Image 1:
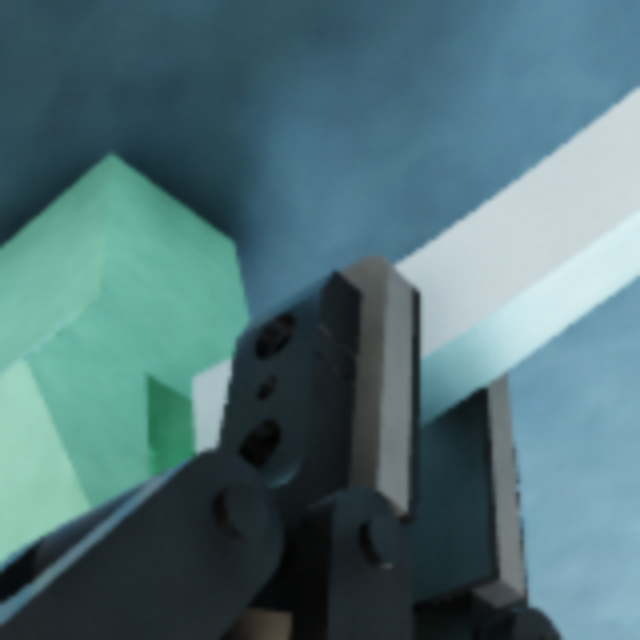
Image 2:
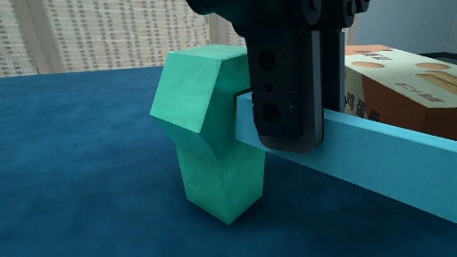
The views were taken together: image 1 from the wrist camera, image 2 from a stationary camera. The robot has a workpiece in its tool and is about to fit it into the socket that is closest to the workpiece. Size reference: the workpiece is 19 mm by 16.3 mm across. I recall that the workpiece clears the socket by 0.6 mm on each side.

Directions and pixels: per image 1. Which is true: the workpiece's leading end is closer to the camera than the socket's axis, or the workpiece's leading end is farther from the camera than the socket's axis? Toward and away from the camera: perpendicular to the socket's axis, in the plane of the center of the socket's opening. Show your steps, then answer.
Image 1: leading end at (236, 453), socket at (195, 453)
Image 2: leading end at (248, 113), socket at (246, 110)
Let g be the gap along the axis, d the offset away from image 1's camera, and s the offset downward in image 1
s ≈ 3.3 mm
In image 1 it looks 4.6 mm out along the axis: 0.85 g + 0.53 d - 0.01 s = 4.6
In image 2 it looks 0.9 mm across the axis (down is positive): 0.96 d - 0.28 s = 0.9
Solving: g = 4.3 mm, d = 1.9 mm
Answer: Farther
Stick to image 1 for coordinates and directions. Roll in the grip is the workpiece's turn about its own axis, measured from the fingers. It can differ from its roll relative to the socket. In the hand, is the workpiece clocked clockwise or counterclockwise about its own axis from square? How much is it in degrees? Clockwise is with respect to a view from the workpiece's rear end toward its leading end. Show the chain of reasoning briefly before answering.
Across its leading end, its midline runs from (194, 425) to (275, 479)
Square in the fingers, that would run from (194, 424) to (276, 480)
So it's rolled about 2° counterclockwise
Answer: Counterclockwise, 2°
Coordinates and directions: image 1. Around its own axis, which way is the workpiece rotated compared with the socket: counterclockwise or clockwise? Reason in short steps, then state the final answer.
Across its leading end, its midline runs from (194, 425) to (275, 479)
Matched to the socket, that would run from (194, 428) to (275, 476)
So it's rolled about 4° clockwise
Answer: Clockwise
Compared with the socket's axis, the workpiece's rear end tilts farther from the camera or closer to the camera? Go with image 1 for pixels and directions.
Farther
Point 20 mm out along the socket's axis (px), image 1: (301, 377)
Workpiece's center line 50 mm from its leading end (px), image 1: (524, 247)
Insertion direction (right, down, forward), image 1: [-0.77, 0.56, 0.32]
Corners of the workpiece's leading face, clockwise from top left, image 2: (237, 96), (261, 88), (258, 128), (235, 139)
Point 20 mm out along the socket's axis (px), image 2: (284, 121)
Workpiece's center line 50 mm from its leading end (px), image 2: (370, 151)
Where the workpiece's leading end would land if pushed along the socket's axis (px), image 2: (240, 111)
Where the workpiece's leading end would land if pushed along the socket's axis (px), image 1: (214, 468)
